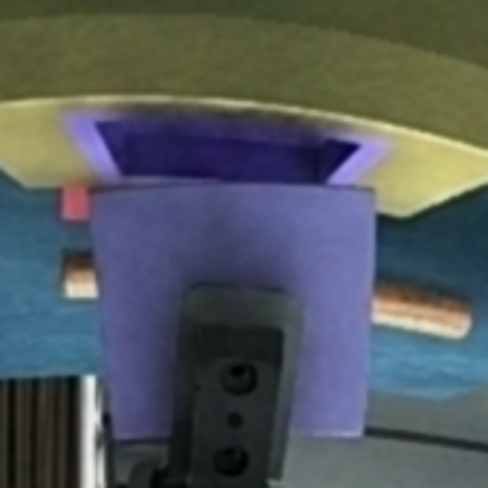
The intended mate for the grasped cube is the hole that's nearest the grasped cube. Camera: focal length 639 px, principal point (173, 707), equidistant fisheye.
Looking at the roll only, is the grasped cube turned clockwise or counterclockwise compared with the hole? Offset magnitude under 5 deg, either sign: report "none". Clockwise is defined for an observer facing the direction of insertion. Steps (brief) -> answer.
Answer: Across its leading end, its midline runs from (103, 191) to (347, 187)
Matched to the hole, that would run from (103, 191) to (347, 187)
So it's rolled about 0°
So: none

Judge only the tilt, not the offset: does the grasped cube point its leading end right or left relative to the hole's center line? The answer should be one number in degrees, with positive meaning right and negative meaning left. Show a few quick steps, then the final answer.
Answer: Leading end at (226, 184)
20 mm back along its center line: (229, 271)
If it were straight, that would be at (219, 271)
The difference has a component of 10.0 px right
At about 4.79 px/mm, that's 10.0 / 4.79 = 2.1 mm
Its back end leans asin(2.1 / 20) = 6° that way, so its leading end points left
So: -6

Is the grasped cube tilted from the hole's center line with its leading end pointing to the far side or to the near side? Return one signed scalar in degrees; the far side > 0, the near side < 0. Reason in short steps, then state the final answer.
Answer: If it were straight, the grasped cube would be seen about 77° from end-on
It's seen about 89° from end-on
Its back end leans 89 - 77 = 12° to the far side, so its leading end points to the near side
So: -12

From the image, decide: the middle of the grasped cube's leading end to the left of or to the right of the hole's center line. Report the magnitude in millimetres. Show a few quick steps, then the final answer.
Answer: Leading end at (226, 184), hole at (223, 157)
Gap along the axis ≈ 10.0 mm
Pushed straight in, it lands at (229, 142)
Its miss has a component of 4.8 px right
Scale that way ≈ 4.71 px/mm
Offset = 4.8 / 4.71 = 1.0 mm
So: right, 1.0 mm
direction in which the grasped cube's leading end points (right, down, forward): [-0.06, -0.70, -0.71]
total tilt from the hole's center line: 14 deg
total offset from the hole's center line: 13.6 mm
